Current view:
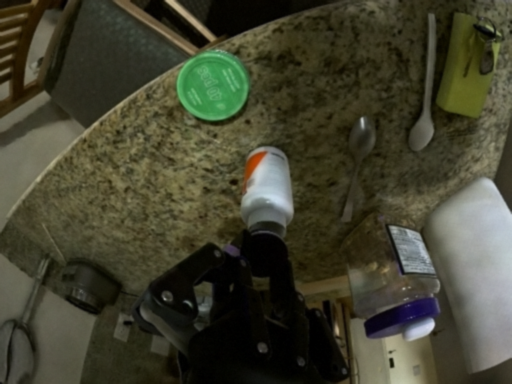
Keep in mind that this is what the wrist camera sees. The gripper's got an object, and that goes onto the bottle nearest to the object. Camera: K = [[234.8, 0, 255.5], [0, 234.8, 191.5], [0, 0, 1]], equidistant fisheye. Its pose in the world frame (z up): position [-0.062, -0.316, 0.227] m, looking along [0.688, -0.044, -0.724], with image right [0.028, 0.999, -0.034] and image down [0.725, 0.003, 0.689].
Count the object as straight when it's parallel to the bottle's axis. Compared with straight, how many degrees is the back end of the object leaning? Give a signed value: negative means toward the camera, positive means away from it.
-29°
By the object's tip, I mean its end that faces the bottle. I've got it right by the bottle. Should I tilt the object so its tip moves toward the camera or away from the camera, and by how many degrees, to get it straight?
Tip toward the camera, 29°
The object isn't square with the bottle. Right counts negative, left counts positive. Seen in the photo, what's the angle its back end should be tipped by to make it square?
8°
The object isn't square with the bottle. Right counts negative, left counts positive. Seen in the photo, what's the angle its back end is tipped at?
-8°
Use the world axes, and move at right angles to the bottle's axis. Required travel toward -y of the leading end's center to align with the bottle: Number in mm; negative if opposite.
-4.3
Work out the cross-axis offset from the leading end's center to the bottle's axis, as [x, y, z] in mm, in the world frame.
[0.1, 4.3, 0.0]
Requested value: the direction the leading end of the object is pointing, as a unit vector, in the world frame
[0.48, -0.14, -0.87]
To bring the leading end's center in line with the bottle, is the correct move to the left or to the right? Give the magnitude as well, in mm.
4.3 mm right
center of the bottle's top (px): x=267, y=232
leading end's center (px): x=261, y=249
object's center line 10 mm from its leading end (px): x=263, y=255
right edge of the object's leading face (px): x=285, y=248
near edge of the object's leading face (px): x=260, y=227
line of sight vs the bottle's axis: 54°
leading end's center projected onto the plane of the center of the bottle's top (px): x=262, y=232
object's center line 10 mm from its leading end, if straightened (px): x=261, y=259
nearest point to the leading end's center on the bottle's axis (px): x=266, y=249
